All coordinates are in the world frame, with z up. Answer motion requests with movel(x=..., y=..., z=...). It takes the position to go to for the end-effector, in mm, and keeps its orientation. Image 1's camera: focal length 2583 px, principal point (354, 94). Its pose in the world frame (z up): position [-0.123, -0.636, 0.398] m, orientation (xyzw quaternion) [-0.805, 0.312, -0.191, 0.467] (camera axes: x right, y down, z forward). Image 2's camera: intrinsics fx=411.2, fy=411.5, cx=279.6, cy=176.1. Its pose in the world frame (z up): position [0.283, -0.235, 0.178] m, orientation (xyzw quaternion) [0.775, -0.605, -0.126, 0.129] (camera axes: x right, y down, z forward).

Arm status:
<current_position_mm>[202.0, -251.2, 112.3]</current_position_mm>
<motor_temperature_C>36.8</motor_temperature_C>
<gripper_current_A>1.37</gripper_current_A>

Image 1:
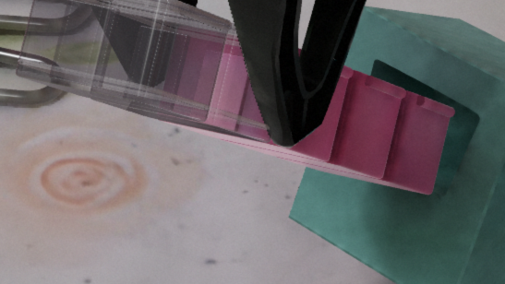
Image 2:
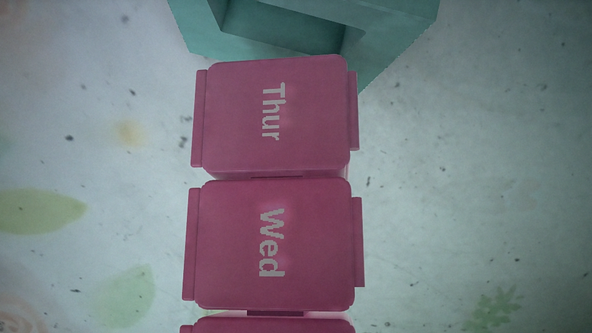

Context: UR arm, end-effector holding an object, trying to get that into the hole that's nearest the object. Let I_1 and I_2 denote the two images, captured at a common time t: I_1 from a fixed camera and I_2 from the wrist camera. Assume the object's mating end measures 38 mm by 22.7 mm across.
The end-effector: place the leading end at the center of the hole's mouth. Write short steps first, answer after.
Now at [202.0, -251.2, 112.3]
Move by [11.7, 2.9, -2.3]
x: 202.0 + 11.7 = 213.7
y: -251.2 + 2.9 = -248.3
z: 112.3 - 2.3 = 110.0
Answer: movel(x=213.7, y=-248.3, z=110.0)
